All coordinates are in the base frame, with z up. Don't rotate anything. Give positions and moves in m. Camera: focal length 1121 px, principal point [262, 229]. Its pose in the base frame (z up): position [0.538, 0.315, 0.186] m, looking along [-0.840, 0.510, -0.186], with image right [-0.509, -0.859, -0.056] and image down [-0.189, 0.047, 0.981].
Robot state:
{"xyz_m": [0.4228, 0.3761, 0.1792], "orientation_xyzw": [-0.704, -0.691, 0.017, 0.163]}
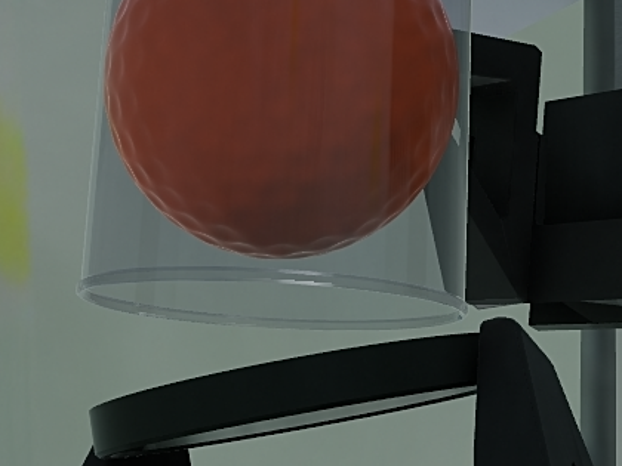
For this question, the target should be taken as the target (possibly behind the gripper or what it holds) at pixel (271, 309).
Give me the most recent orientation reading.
[-0.704, -0.691, 0.017, 0.163]

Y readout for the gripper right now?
0.3761 m
